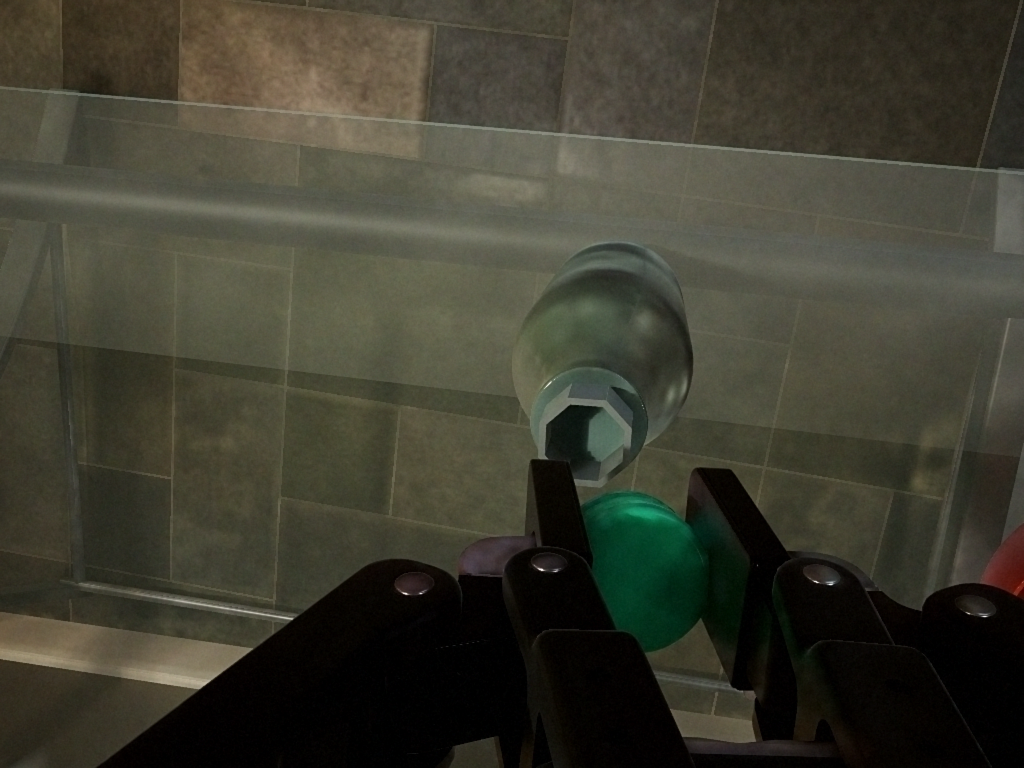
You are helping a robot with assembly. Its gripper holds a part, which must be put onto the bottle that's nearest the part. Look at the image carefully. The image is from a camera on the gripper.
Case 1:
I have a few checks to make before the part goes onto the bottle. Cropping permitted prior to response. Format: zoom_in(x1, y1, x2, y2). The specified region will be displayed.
zoom_in(340, 290, 750, 700)
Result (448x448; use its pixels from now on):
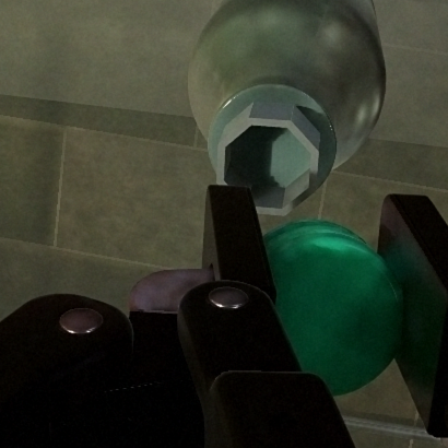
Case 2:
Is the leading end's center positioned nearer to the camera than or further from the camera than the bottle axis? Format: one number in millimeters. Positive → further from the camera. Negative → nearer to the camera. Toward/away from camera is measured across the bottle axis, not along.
12.9
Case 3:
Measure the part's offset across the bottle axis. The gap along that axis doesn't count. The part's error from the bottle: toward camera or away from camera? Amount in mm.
Away from camera, 12.9 mm.
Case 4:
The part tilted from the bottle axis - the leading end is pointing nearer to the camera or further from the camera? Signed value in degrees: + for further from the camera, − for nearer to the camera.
12
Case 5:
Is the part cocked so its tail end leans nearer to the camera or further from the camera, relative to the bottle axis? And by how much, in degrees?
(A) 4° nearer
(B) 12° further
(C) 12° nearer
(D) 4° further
C
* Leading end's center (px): [308, 293]
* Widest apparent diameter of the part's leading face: 152 px
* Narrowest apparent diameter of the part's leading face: 146 px
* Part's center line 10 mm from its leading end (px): [320, 310]
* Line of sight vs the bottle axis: 19°
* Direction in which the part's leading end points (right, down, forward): [-0.07, -0.08, 0.99]
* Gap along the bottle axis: 23.4 mm
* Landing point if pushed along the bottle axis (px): [312, 239]
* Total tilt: 16°
